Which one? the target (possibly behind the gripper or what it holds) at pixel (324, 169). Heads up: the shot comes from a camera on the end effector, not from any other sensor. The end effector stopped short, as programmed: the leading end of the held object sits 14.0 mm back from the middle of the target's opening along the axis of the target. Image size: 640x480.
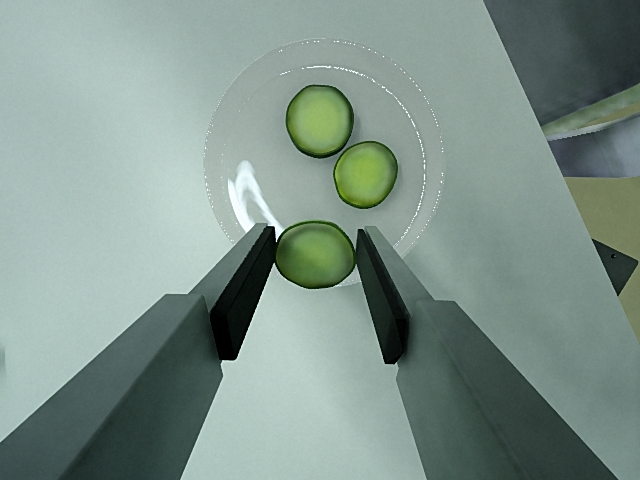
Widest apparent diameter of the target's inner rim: 242 px
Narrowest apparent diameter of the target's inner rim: 234 px
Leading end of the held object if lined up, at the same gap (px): [325, 161]
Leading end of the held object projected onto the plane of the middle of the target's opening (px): [317, 248]
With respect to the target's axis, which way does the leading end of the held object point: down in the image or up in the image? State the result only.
Up
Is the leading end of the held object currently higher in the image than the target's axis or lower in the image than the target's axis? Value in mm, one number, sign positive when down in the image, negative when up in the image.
34.4
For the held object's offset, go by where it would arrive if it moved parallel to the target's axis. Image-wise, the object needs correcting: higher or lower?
Higher
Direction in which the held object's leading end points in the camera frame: [0.01, -0.49, 0.87]
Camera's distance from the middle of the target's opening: 9.9 cm
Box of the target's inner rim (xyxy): [207, 41, 441, 283]
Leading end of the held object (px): [316, 253]
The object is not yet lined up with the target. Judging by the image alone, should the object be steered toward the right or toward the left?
Toward the right
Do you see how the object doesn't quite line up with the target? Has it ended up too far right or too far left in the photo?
It's ended up too far left.
